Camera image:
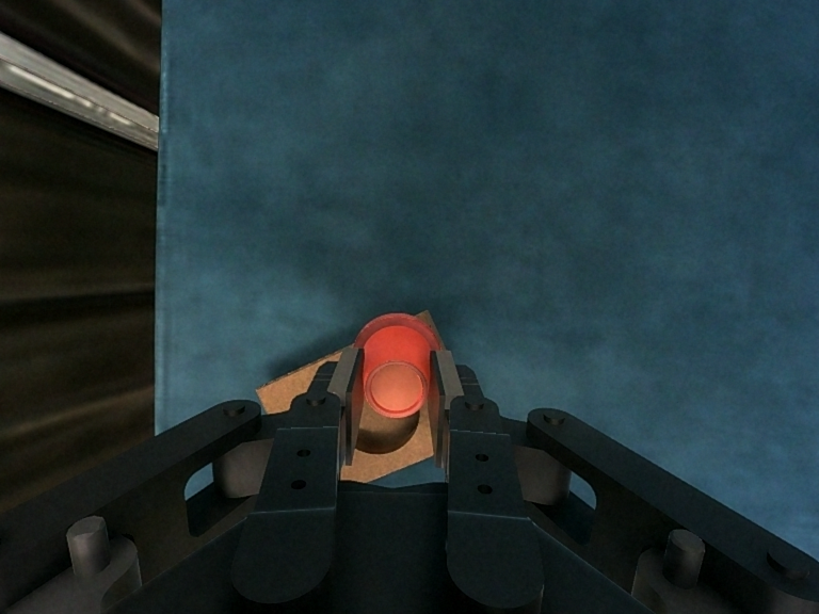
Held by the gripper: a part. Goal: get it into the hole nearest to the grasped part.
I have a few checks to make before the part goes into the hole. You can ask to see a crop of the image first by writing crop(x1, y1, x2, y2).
crop(220, 120, 530, 430)
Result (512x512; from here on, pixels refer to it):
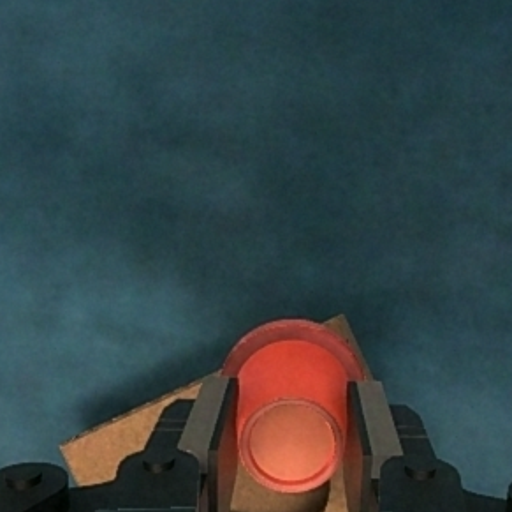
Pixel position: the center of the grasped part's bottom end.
(292, 388)
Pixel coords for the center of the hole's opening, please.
(256, 480)
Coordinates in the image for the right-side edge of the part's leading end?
(365, 386)
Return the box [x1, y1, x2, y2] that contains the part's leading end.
[220, 318, 364, 455]
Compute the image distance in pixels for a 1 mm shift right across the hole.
4.1
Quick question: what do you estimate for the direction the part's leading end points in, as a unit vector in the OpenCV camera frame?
[-0.02, -0.25, 0.97]
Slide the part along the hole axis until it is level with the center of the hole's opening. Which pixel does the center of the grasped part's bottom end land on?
(296, 384)
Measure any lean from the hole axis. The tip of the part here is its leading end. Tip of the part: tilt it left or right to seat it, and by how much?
Right by 8°
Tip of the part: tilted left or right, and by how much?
Left by 8°
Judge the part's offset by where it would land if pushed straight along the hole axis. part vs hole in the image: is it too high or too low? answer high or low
high
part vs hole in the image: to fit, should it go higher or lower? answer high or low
low
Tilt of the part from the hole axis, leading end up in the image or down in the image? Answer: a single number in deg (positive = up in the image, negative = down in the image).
11
